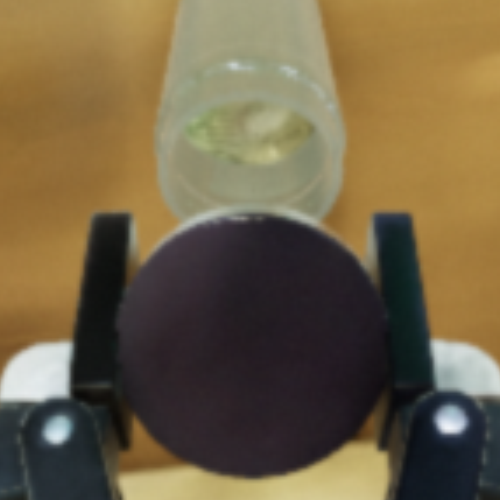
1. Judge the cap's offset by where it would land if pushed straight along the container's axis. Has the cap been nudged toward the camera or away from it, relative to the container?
Away from it

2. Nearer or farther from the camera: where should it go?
nearer

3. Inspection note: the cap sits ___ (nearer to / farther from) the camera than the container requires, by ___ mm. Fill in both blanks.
Farther from, 4.9 mm

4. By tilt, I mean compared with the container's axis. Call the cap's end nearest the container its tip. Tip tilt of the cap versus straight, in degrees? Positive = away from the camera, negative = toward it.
+27°

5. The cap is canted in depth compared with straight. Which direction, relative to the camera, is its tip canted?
Away from the camera

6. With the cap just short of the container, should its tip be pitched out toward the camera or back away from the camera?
Out toward the camera
